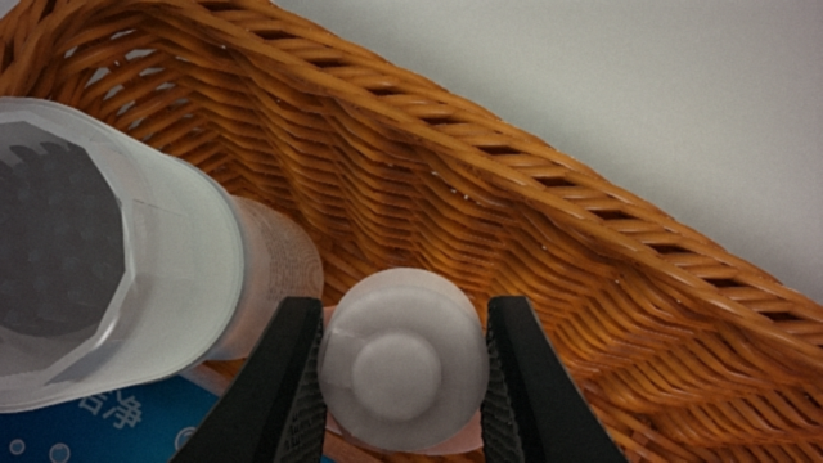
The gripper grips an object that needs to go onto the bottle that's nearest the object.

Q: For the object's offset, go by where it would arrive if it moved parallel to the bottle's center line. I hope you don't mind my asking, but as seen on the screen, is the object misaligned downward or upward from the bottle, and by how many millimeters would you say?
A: Upward, 9.5 mm
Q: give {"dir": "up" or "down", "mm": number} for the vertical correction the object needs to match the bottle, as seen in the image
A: {"dir": "down", "mm": 9.5}
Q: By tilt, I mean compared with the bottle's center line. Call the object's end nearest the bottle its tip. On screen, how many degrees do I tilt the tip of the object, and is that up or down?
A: 15°, down
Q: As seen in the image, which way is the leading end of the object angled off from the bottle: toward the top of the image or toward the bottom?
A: top
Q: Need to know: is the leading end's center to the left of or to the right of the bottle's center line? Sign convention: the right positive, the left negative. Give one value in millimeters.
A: +3.9
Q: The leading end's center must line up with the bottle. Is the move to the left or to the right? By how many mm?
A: 3.9 mm left
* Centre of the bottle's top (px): (383, 395)
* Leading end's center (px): (405, 341)
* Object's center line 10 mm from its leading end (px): (403, 361)
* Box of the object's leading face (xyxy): [328, 265, 483, 414]
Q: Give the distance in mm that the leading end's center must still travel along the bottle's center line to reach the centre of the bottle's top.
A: Unclear from nearly end-on: probably 0 to 12 mm. A side view would settle it.
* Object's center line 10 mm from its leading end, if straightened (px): (403, 345)
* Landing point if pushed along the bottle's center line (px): (406, 339)
